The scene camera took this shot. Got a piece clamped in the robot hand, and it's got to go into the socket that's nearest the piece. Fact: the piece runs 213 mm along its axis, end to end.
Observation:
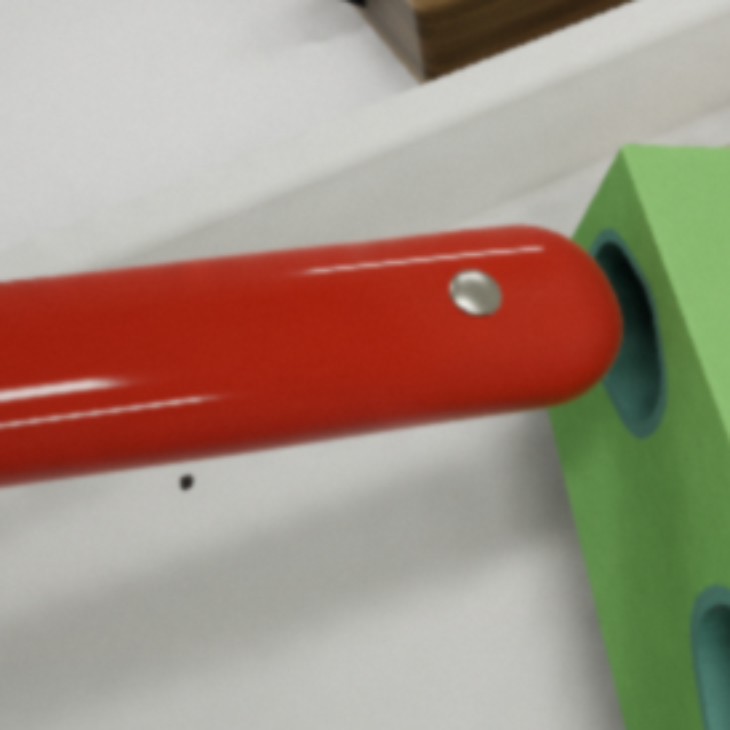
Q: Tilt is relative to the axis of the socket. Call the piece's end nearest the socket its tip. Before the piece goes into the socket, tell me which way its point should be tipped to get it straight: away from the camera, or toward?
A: Toward
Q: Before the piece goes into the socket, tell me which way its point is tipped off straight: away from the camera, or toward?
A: Away
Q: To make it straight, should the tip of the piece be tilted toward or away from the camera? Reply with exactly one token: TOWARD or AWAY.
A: TOWARD
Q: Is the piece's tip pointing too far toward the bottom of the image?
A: No
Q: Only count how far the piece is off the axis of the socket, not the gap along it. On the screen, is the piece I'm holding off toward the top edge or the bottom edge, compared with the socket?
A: top
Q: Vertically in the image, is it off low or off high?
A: High
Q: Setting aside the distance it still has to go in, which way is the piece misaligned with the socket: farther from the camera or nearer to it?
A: Nearer
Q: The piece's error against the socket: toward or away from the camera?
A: Toward
